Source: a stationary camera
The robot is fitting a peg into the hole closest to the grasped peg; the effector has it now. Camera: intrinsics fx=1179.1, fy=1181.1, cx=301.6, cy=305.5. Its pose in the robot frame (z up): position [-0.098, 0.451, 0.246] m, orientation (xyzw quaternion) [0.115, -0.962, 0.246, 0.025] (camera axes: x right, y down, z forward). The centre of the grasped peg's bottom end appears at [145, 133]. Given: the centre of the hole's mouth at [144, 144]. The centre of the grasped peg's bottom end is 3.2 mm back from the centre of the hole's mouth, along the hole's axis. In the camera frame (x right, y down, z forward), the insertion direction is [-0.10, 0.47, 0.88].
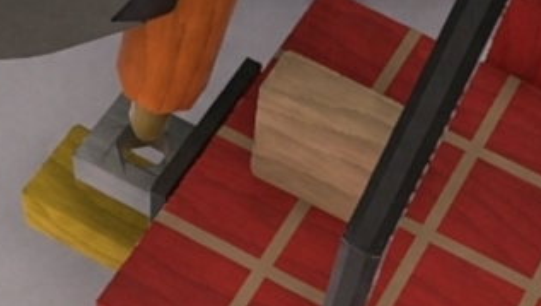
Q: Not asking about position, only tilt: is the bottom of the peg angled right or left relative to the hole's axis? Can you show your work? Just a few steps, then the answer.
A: Bottom at [145, 133]
30 mm back along its center line: [178, 18]
If it were straight, that would be at [142, 5]
The difference has a component of 35.5 px right
At about 7.16 px/mm, that's 35.5 / 7.16 = 5.0 mm
Its top leans asin(5.0 / 30) = 10° that way, so its bottom points left
Final answer: left

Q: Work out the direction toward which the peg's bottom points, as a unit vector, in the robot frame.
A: [0.18, -0.01, -0.98]

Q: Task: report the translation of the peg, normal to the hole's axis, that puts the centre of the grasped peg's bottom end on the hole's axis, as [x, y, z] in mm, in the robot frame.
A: [0.2, -0.1, 0.0]

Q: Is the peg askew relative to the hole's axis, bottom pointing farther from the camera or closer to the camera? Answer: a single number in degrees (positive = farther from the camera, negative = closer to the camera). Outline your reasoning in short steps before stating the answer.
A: Bottom at [145, 133]
30 mm back along its center line: [178, 18]
If it were straight, that would be at [142, 5]
The difference has a component of 9.9 px closer to the camera
At about 5.48 px/mm, that's 9.9 / 5.48 = 1.8 mm
Its top leans asin(1.8 / 30) = 3° that way, so its bottom points farther from the camera
Final answer: 3
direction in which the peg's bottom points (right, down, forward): [-0.27, 0.41, 0.87]
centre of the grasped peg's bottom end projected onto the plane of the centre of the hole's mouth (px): [145, 144]
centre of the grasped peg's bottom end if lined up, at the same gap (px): [144, 132]
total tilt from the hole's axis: 10°
